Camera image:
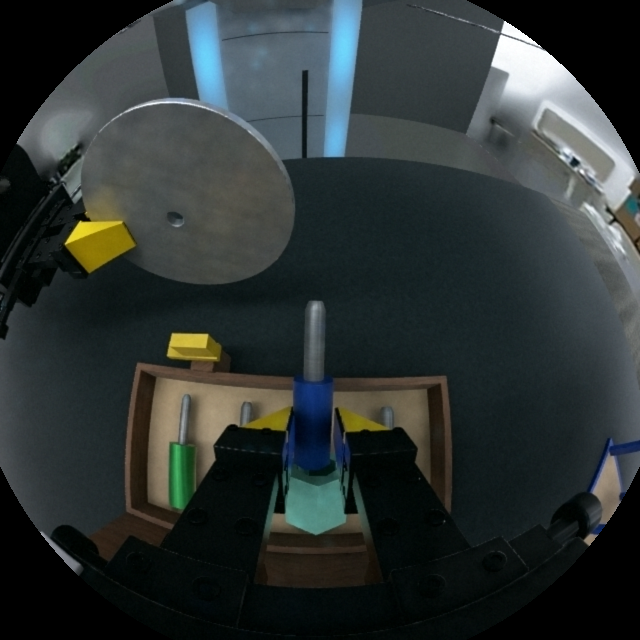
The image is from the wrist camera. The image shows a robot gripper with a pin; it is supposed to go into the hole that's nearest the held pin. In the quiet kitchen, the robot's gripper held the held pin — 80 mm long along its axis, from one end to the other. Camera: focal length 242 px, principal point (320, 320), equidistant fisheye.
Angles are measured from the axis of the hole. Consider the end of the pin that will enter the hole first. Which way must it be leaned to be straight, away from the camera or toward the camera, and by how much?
Toward the camera, 3°
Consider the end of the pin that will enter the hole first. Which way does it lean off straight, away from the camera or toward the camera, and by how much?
Away from the camera, 3°
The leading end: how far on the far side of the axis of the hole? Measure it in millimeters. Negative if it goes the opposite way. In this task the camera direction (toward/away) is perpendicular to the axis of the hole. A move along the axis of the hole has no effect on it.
1
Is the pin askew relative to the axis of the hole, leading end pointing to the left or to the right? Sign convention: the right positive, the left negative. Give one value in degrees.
0
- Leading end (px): (311, 460)
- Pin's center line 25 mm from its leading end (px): (312, 418)
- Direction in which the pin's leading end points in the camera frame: [-0.03, 1.00, 0.04]
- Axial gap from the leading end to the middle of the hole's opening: 3 mm
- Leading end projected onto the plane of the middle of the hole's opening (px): (311, 464)
